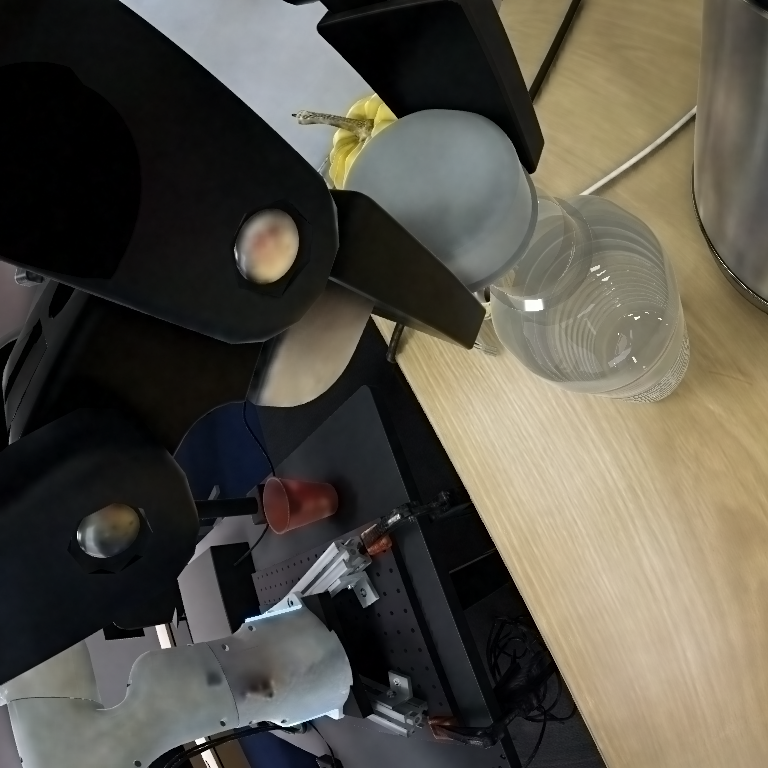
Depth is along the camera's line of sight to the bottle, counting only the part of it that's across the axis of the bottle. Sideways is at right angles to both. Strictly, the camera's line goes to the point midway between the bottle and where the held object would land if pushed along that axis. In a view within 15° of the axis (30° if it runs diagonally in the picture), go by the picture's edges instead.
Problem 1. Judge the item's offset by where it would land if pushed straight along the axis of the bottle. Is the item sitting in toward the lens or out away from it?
in

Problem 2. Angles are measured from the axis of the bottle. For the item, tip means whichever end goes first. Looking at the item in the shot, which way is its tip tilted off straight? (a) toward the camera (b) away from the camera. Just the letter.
b

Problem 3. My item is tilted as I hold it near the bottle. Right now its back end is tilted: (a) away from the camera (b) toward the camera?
b

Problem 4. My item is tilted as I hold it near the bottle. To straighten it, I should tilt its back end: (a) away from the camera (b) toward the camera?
a

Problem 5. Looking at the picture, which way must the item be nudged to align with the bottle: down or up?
Up

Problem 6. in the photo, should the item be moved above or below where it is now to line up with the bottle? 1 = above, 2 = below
1

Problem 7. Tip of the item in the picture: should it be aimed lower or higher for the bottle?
higher
